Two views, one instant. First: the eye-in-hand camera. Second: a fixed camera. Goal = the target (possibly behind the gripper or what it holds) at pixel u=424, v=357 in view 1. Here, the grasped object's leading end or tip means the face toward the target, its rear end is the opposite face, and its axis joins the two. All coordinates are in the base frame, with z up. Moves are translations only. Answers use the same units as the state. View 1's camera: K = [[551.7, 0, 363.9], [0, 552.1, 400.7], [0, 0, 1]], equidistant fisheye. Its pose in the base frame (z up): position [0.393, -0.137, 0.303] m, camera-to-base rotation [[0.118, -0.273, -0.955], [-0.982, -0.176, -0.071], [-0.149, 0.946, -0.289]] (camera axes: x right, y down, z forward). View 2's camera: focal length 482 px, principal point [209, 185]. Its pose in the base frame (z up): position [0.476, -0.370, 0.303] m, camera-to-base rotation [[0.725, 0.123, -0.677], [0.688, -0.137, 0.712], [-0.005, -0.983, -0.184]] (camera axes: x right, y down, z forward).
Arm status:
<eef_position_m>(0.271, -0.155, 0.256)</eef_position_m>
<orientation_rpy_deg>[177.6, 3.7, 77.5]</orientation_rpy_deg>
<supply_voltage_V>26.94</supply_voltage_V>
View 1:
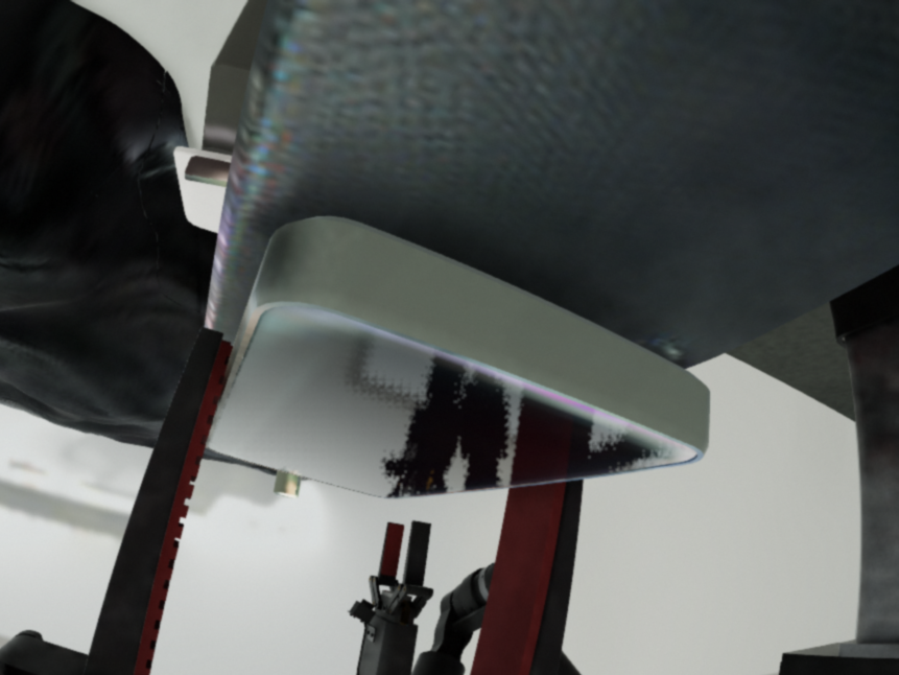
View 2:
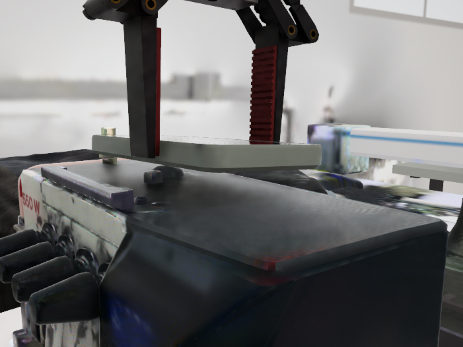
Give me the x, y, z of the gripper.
(0.271, -0.155, 0.256)
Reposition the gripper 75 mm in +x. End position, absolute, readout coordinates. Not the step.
(0.346, -0.155, 0.256)
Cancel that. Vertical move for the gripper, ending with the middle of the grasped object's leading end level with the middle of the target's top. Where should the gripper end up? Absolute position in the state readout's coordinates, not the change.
(0.271, -0.155, 0.240)
